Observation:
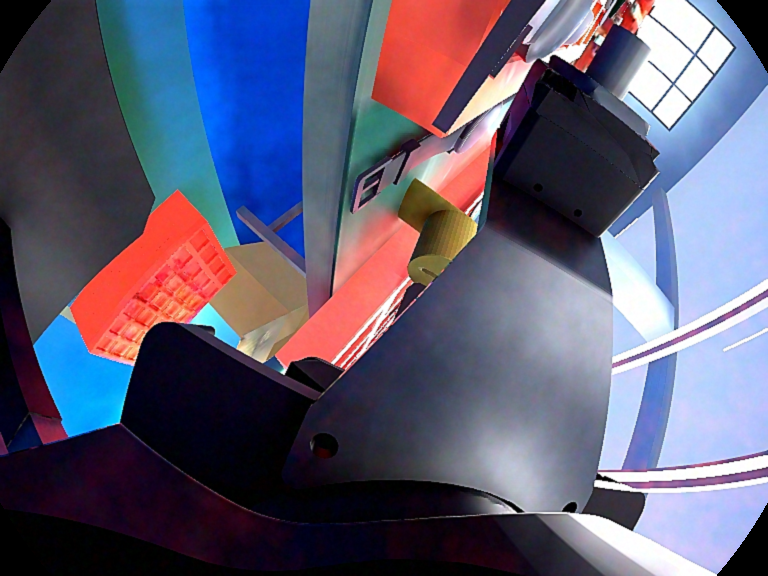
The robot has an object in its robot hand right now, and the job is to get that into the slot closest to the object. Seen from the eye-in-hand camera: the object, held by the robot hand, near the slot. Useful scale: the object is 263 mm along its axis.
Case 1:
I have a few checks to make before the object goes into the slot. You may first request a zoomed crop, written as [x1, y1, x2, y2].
[380, 230, 480, 330]
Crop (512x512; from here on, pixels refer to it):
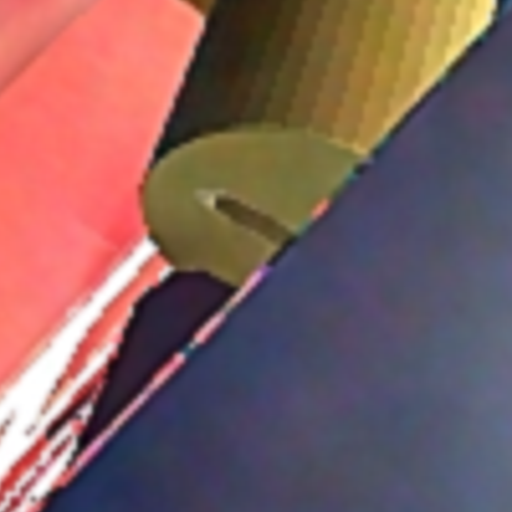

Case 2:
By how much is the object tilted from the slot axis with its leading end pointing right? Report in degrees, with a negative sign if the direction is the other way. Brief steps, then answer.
Leading end at [238, 294]
10 mm back along its center line: [213, 371]
If it were straight, that would be at [212, 371]
The difference has a component of 0.9 px right
At about 9.75 px/mm, that's 0.9 / 9.75 = 0.1 mm
Its tail end leans asin(0.1 / 10) = 1° that way, so its leading end points left
So: -1

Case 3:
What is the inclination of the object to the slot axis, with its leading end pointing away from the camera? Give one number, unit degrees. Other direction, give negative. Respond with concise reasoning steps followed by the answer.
If it were straight, the object would be seen about 57° from end-on
It's seen about 56° from end-on
Its tail end leans 57 - 56 = 1° toward the camera, so its leading end points away from the camera
So: 1

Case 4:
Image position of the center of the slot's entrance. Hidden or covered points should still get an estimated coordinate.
[298, 244]

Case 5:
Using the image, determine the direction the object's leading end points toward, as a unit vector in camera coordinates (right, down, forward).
[0.33, -0.79, 0.52]

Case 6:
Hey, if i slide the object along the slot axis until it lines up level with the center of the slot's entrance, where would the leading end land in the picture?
[258, 236]
